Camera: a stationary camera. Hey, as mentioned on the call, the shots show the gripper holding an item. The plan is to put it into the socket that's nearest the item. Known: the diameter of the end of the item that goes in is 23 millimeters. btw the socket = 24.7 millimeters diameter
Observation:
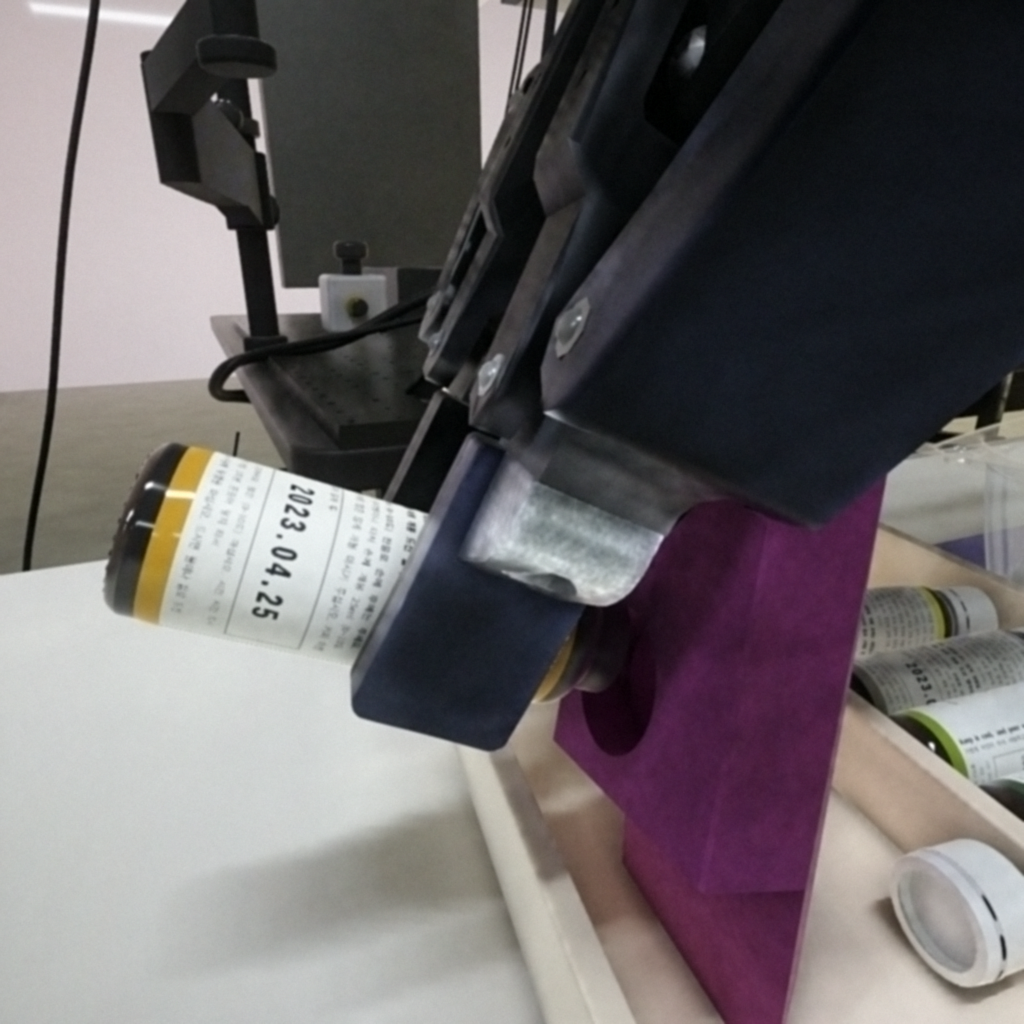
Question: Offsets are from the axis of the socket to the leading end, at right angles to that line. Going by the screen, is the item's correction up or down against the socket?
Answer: The correction is down on the screen.
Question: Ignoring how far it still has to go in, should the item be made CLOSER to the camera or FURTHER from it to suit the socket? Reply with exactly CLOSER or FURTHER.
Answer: FURTHER
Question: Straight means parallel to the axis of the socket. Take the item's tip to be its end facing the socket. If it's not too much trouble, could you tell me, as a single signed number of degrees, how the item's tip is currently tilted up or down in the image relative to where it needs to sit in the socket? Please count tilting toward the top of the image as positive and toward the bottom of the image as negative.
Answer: -8°
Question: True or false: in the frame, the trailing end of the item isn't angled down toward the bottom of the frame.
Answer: True
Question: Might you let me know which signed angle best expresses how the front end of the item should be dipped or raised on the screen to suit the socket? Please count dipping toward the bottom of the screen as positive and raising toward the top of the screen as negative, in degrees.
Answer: -8°
